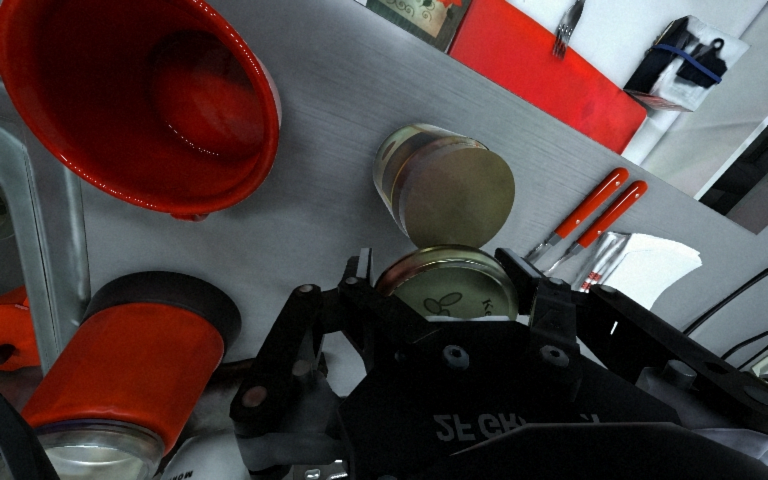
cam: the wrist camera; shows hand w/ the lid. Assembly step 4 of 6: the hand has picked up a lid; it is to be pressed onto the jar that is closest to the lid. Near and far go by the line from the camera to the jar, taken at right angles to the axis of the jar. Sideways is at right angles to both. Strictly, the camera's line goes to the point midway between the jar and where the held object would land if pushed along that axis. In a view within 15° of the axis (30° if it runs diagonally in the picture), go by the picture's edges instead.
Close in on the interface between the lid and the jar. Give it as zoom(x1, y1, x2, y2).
zoom(240, 30, 600, 390)
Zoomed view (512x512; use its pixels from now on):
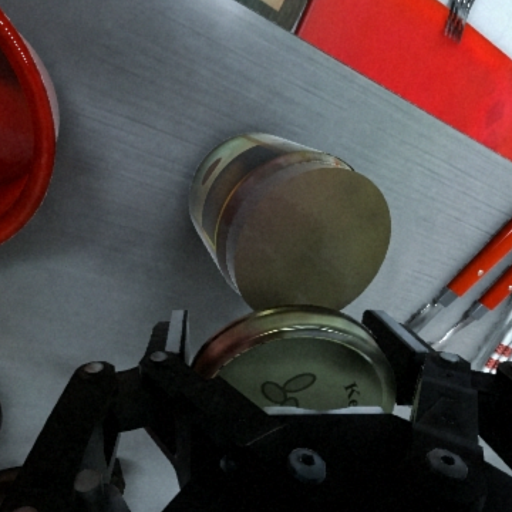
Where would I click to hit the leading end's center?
(284, 390)
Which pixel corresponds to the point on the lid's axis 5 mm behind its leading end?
(287, 399)
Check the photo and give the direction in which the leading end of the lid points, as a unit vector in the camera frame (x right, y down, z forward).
[-0.02, -0.48, 0.87]
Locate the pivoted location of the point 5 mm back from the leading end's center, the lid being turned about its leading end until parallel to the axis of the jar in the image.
(290, 399)
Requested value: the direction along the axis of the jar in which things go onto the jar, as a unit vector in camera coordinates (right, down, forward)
[-0.22, -0.49, 0.84]
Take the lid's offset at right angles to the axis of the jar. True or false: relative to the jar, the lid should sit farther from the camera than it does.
False
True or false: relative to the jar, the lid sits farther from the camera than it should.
True
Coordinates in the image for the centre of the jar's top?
(314, 254)
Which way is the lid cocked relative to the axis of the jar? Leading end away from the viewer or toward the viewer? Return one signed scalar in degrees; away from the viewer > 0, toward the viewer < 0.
7.9
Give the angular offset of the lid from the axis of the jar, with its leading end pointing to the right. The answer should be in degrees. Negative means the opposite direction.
8.3
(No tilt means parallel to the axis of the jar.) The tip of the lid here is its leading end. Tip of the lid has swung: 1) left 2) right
2
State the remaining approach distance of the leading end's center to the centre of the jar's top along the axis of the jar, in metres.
0.0310 m
